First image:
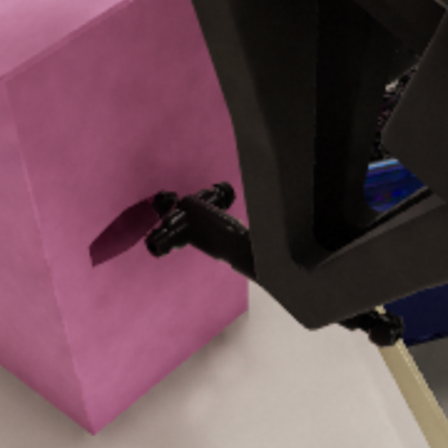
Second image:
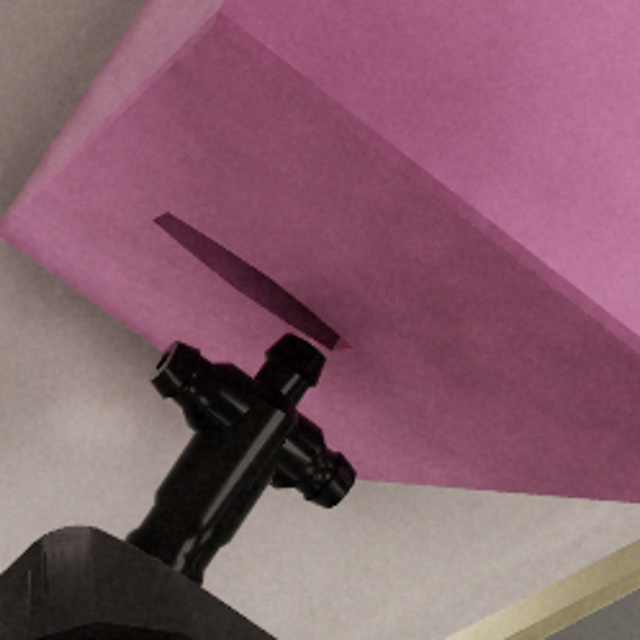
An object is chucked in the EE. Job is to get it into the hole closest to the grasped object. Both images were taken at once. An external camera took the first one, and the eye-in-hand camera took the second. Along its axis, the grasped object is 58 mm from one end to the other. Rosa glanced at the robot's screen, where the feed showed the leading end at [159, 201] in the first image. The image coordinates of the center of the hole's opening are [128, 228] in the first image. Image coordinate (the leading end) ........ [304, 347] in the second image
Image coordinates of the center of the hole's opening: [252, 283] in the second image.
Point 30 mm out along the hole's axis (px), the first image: [237, 288]
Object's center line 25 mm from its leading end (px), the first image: [251, 253]
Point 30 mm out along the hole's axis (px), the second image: [82, 550]
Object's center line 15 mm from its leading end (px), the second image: [216, 481]
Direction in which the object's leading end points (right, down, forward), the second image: [0.56, -0.83, 0.04]
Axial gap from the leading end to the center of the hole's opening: 3.0 mm
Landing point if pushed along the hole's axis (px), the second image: [322, 320]
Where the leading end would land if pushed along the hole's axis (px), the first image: [149, 196]
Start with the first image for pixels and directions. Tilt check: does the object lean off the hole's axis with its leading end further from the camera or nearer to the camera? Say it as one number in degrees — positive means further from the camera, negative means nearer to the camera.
-0.9
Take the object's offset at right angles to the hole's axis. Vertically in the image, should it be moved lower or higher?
Lower
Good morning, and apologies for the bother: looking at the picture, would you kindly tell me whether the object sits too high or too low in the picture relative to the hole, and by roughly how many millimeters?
Too high, by 7.4 mm
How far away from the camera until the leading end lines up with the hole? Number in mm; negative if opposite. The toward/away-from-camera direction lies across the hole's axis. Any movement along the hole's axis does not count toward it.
-1.7
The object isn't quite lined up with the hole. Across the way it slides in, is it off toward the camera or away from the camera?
away
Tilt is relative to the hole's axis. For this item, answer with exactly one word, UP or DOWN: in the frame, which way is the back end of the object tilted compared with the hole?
DOWN
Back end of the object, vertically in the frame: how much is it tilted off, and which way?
1.6°, down
